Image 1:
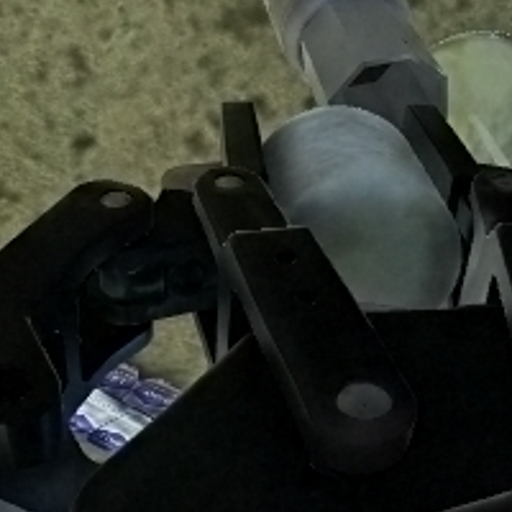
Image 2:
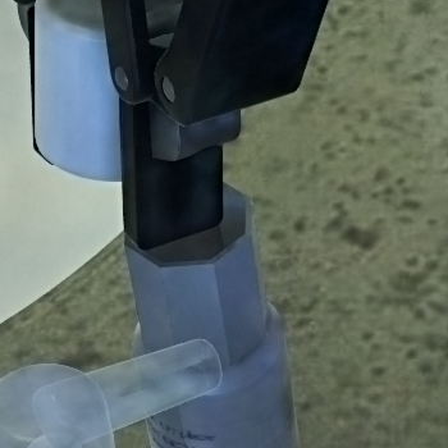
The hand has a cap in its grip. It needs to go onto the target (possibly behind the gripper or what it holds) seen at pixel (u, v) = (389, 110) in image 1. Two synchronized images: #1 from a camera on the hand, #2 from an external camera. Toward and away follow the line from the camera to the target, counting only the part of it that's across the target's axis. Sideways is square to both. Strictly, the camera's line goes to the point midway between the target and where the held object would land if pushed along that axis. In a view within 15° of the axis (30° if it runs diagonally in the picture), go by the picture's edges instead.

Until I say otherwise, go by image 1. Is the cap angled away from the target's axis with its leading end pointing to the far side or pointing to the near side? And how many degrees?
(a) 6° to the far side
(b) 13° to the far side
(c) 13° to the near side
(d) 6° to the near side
b
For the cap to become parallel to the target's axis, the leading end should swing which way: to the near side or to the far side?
near side
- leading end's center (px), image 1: [333, 179]
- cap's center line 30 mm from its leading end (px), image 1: [358, 251]
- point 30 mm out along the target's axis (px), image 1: [431, 192]
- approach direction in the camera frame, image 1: [-0.06, -0.53, 0.85]
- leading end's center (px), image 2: [114, 144]
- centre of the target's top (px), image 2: [188, 221]
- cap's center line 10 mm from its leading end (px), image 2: [114, 104]
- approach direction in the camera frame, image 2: [0.06, 0.74, 0.67]
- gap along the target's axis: 15.7 mm
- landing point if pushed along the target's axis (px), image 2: [124, 196]
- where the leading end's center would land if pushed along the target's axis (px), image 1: [318, 137]
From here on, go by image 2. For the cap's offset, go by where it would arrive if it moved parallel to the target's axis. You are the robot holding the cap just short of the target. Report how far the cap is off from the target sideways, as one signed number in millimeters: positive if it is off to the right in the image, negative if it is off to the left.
-12.8 mm
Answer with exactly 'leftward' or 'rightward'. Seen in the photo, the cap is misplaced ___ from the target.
leftward
